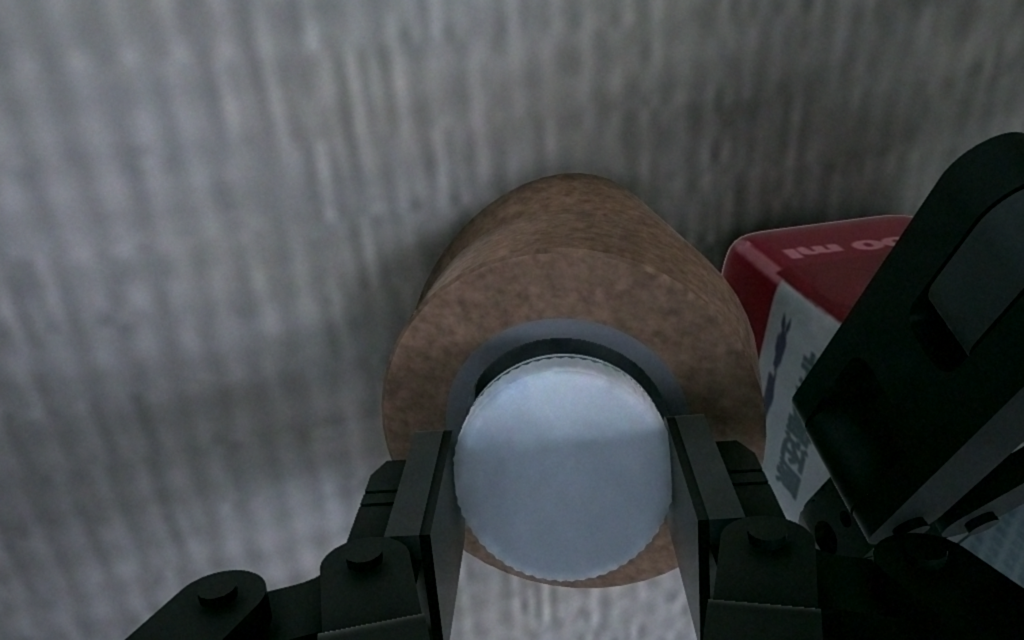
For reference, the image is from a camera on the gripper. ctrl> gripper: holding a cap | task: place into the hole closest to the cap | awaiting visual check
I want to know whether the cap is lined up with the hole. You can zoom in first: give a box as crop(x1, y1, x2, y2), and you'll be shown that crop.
crop(370, 160, 770, 560)
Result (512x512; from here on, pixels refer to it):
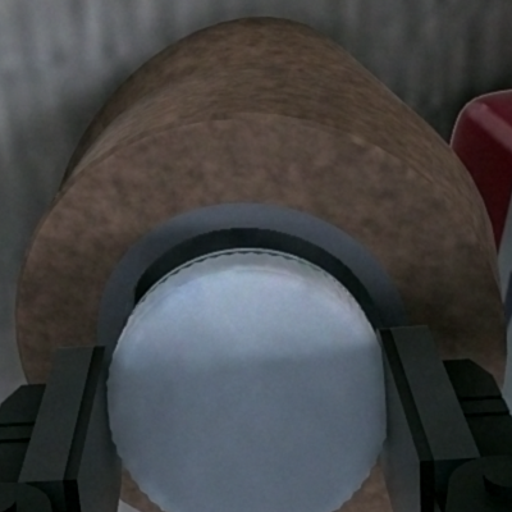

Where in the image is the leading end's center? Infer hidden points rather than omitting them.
(248, 379)

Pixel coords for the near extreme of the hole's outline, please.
(280, 231)

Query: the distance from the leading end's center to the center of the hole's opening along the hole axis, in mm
9.0 mm

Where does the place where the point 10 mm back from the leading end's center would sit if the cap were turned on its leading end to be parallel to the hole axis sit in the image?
(239, 417)

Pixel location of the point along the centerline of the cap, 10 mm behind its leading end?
(248, 398)

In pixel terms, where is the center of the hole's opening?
(252, 348)

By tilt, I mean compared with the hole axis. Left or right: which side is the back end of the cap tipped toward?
Right

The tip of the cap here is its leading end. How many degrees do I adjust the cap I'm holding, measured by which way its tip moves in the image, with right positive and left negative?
3.7°

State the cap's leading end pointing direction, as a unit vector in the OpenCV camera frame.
[0.05, -0.12, 0.99]

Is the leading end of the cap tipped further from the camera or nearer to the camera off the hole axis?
Further

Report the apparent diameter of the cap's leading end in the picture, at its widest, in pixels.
266 px

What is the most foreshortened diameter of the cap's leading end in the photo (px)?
259 px
